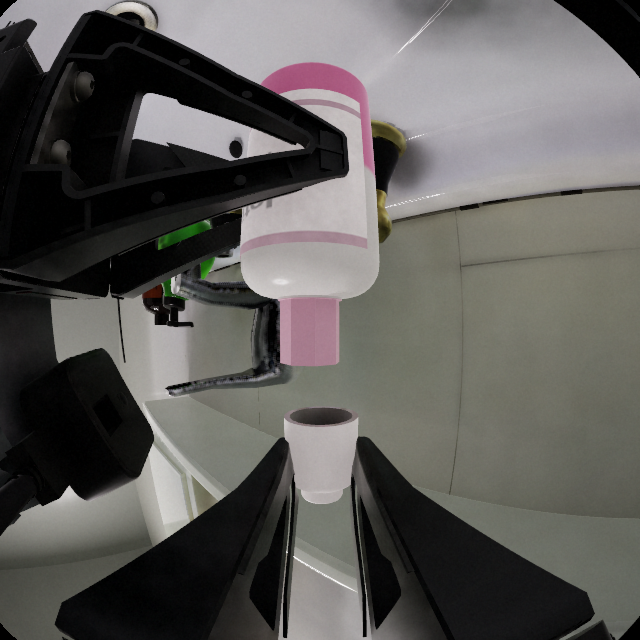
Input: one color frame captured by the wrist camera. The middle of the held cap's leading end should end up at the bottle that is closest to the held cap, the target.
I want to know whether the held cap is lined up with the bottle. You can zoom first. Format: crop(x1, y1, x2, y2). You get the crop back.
crop(180, 300, 420, 540)
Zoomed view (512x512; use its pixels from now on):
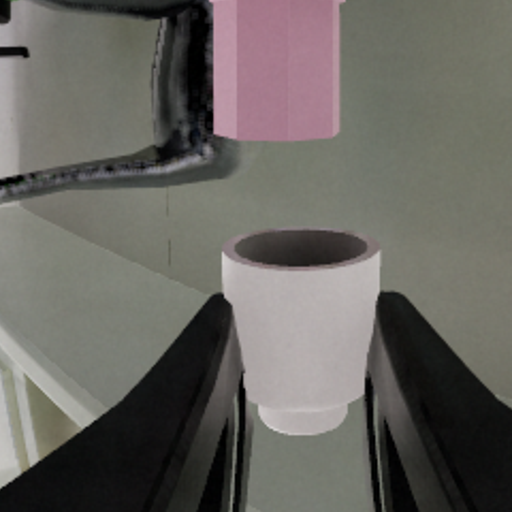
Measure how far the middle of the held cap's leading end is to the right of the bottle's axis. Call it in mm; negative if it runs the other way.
+3
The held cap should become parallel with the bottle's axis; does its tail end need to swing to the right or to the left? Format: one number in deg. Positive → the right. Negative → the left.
-0.4
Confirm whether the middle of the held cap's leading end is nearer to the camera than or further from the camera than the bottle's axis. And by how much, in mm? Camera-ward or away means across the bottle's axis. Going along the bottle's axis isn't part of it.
Can't tell exactly from this view: probably between 8 mm nearer and 3 mm further. A closer look or another angle would help.
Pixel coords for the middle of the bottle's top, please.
(278, 133)
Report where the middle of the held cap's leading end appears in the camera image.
(300, 246)
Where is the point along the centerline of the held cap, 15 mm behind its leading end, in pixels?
(302, 336)
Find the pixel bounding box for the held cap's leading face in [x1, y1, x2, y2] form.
[221, 226, 380, 270]
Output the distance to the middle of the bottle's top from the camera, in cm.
9.5 cm
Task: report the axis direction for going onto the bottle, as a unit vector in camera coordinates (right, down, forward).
[-0.01, -1.00, 0.02]
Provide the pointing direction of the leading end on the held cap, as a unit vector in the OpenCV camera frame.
[-0.01, -1.00, 0.03]
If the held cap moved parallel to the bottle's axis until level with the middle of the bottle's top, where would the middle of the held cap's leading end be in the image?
(300, 133)
